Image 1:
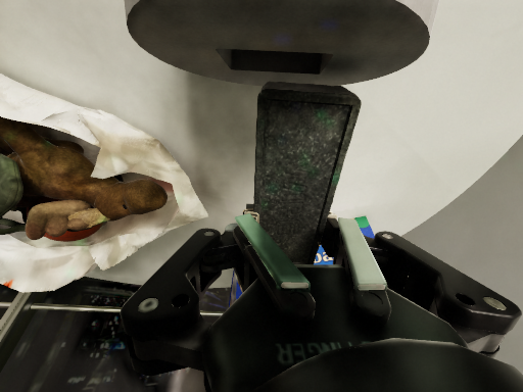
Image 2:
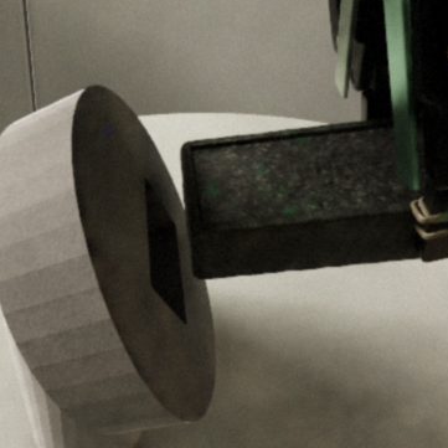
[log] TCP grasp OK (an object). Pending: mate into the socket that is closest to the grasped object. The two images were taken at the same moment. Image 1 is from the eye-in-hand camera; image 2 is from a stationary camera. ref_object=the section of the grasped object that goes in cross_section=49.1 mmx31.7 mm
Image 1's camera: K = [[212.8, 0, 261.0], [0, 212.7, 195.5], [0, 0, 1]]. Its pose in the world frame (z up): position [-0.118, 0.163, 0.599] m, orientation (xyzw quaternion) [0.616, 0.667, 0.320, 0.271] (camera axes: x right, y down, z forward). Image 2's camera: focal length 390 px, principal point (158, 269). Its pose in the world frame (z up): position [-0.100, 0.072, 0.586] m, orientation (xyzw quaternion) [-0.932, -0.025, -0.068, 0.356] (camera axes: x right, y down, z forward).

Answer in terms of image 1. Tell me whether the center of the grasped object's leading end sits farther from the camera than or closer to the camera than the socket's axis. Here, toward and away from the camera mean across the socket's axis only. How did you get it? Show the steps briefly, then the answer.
Image 1: leading end at (307, 86), socket at (274, 63)
Image 2: leading end at (185, 211), socket at (165, 250)
Let g be the gap along the axis, d the offset away from image 1's camera, and s the offset to the right in image 1
s ≈ 17.8 mm
In image 1 it looks 9.3 mm out along the axis: 0.97 g + 0.26 d - 0.02 s = 9.3
In image 2 it looks -12.6 mm across the axis (down is positive): 0.59 d - 0.81 s = -12.6
Solving: g = 9.1 mm, d = 3.1 mm
Answer: Farther
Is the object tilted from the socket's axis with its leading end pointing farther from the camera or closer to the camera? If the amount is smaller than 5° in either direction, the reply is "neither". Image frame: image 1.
Closer
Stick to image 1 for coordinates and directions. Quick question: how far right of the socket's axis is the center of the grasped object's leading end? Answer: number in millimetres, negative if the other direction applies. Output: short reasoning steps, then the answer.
Leading end at (307, 86), socket at (274, 63)
Gap along the axis ≈ 9.2 mm
Pushed straight in, it lands at (310, 66)
Its miss has a component of 36.0 px right
Scale that way ≈ 2.02 px/mm
Offset = 36.0 / 2.02 = 17.8 mm
Answer: 17.8
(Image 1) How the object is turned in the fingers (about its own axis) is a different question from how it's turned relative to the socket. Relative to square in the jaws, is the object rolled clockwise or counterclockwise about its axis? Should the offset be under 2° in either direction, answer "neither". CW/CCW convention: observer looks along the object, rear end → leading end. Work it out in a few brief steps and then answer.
Across its leading end, its midline runs from (263, 83) to (352, 89)
Square in the fingers, that would run from (263, 84) to (350, 88)
So it's rolled about 8° counterclockwise
Answer: Counterclockwise
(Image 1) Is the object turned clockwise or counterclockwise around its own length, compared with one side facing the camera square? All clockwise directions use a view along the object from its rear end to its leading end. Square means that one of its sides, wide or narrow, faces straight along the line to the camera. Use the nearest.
Clockwise
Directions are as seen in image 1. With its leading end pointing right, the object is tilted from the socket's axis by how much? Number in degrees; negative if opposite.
1
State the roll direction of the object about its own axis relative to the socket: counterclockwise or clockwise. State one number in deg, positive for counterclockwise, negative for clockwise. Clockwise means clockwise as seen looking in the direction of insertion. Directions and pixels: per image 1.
0
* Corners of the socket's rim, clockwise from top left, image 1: (214, 48), (334, 53), (319, 74), (230, 69)
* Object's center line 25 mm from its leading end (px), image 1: (300, 134)
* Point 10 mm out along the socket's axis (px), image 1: (272, 85)
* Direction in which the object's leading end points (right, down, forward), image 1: [0.05, -0.82, -0.57]
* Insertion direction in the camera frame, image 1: [0.06, -0.95, -0.30]
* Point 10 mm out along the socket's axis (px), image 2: (190, 242)
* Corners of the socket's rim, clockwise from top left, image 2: (144, 174), (175, 224), (187, 326), (150, 286)
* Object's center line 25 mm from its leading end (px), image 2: (247, 204)
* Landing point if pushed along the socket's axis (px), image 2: (164, 218)
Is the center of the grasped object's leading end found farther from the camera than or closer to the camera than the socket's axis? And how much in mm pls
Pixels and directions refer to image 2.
13.4 mm farther
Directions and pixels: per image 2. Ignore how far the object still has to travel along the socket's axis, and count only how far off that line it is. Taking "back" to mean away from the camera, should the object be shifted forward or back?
forward
